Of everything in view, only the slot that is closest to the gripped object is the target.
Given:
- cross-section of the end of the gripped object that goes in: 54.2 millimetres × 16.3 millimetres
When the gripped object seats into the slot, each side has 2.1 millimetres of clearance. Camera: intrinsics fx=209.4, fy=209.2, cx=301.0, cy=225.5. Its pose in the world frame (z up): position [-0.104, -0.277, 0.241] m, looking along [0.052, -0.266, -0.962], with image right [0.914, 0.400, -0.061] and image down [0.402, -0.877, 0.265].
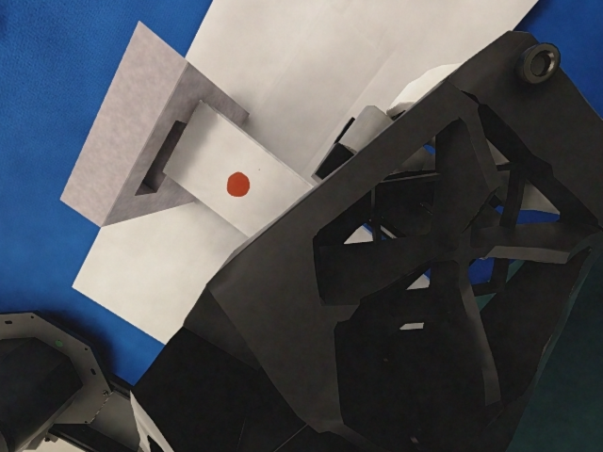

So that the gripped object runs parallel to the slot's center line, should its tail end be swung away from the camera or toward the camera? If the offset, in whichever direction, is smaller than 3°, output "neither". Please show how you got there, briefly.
If it were straight, the gripped object would be seen about 63° from end-on
It's seen about 59° from end-on
Its tail end leans 63 - 59 = 4° toward the camera, so its leading end points away from the camera
Final answer: away
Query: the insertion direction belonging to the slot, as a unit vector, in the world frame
[-0.97, 0.26, 0.00]
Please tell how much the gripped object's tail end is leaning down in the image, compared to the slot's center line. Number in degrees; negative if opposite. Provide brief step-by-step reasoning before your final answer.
Leading end at (188, 139)
50 mm back along its center line: (246, 184)
If it were straight, that would be at (247, 185)
The difference has a component of 0.0 px down in the image
At about 1.41 px/mm, that's 0.0 / 1.41 = 0.0 mm
Its tail end leans asin(0.0 / 50) = 0° that way
Final answer: 0
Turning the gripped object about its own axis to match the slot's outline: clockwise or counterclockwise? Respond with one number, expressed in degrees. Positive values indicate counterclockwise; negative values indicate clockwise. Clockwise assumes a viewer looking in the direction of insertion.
-1
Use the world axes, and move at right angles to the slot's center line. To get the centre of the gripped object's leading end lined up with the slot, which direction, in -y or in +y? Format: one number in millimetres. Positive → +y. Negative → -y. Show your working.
Move down in the image ≈ 21.1 mm, along [-0.24, -0.92, 0.32]
Move away from the camera ≈ -0.3 mm, along [-0.08, -0.31, -0.95]
y: 21.1 × -0.92 + -0.3 × -0.31 = -19.3 mm
Final answer: -19.3
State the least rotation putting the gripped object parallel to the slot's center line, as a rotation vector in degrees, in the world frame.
[1, 3, -1]
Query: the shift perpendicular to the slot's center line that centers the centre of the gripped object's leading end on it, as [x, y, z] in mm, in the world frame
[-5.1, -19.3, 7.0]
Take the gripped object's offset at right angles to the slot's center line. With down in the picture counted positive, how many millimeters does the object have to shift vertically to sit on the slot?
21.1 mm
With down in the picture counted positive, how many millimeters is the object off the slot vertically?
-21.1 mm
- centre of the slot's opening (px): (164, 160)
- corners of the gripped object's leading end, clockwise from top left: (200, 99), (213, 107), (178, 171), (162, 171)
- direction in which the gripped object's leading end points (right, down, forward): [-0.79, -0.61, -0.06]
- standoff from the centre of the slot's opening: 2.1 mm
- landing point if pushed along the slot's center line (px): (185, 137)
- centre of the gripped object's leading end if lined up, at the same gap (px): (167, 162)
